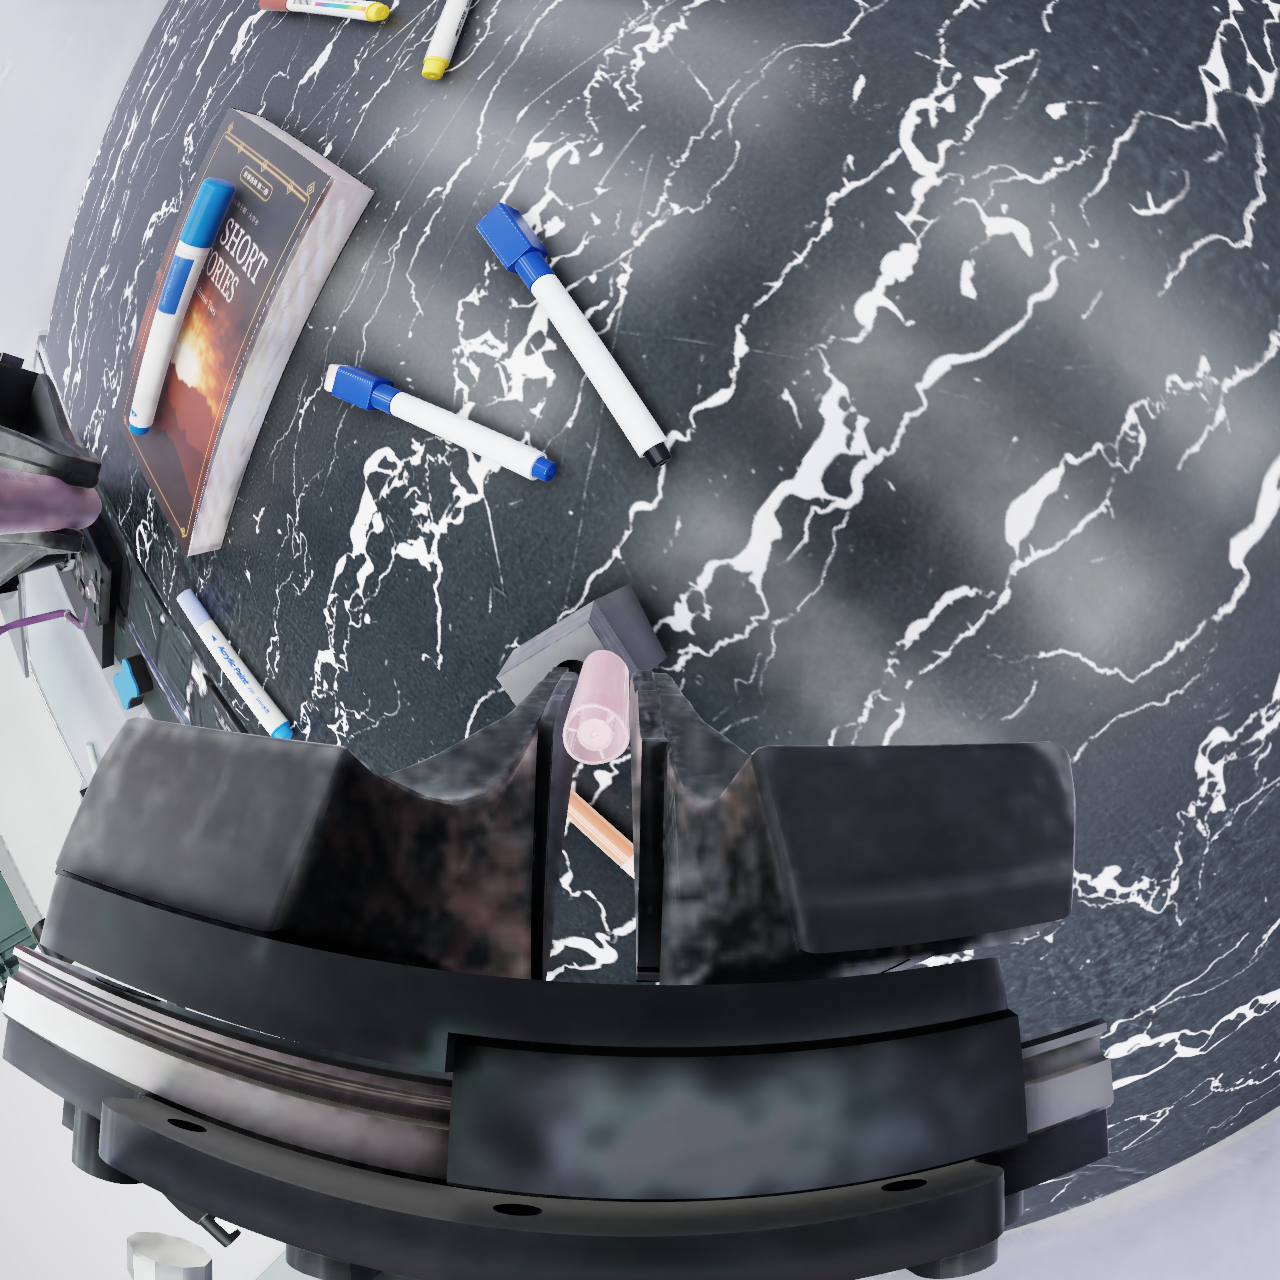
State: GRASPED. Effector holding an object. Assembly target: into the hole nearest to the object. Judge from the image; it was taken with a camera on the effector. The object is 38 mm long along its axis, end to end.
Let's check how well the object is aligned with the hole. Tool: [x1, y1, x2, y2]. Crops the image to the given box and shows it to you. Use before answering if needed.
[520, 590, 690, 760]
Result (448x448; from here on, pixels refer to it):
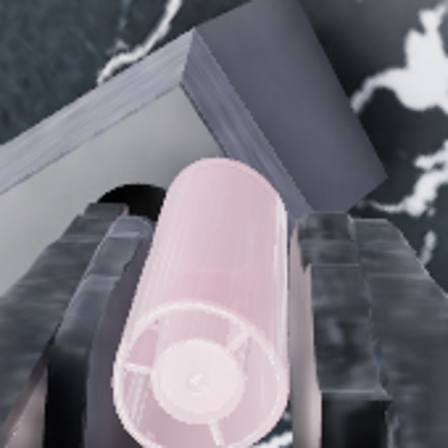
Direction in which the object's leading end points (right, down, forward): [-0.01, -0.26, 0.97]
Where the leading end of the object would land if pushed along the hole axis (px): (223, 210)
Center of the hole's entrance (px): (144, 253)
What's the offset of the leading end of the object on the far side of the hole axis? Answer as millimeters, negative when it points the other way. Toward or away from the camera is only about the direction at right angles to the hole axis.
-5.6
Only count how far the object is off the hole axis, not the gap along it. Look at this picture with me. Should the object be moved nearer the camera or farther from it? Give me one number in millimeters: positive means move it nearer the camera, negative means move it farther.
-5.6 mm
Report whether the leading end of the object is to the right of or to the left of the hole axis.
Right
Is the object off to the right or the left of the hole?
It's off to the right.
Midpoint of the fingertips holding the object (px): (224, 185)
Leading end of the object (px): (222, 218)
